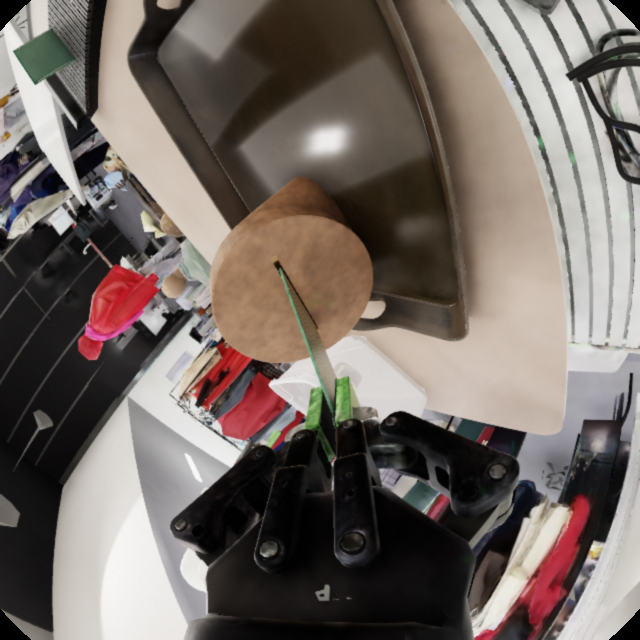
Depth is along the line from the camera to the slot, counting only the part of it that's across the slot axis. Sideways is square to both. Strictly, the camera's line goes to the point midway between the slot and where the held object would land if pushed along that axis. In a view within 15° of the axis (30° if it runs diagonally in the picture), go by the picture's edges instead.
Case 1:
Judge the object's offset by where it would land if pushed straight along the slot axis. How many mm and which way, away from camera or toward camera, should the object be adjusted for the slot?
3 mm away from the camera.
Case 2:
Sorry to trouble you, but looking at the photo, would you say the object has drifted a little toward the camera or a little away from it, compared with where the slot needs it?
toward
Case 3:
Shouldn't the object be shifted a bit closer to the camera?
No
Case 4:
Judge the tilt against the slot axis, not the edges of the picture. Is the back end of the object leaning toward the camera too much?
No
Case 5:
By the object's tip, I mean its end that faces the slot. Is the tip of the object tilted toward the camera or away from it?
toward
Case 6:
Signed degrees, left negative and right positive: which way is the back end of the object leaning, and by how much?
-7°
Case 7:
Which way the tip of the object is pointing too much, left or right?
It points too much to the right.
